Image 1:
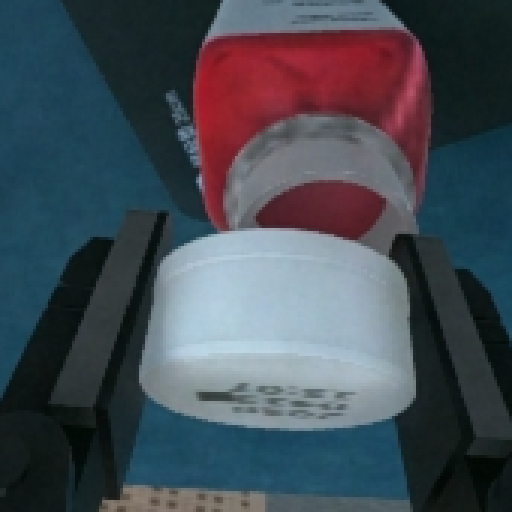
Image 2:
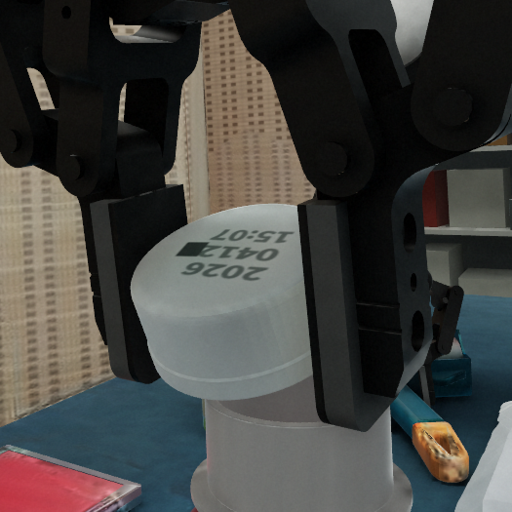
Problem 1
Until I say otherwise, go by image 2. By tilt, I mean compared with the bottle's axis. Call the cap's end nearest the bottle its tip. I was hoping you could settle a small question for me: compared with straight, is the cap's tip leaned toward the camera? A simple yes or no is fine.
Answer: No

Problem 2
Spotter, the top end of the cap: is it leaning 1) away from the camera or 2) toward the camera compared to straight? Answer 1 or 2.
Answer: 2

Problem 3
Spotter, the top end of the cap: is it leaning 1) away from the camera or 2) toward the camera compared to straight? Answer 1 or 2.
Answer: 2

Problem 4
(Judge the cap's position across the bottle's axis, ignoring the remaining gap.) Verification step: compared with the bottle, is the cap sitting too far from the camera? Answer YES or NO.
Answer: YES

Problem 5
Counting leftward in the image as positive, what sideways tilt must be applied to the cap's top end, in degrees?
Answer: -12°

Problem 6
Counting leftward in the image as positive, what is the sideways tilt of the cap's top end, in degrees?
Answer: 12°

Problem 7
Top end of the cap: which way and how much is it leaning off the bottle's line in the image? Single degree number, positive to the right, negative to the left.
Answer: -12°

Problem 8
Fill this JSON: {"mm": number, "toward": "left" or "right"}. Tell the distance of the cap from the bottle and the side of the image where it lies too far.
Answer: {"mm": 7.5, "toward": "left"}

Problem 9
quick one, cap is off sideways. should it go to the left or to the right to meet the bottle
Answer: to the right

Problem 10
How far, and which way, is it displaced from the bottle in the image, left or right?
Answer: 7.5 mm left
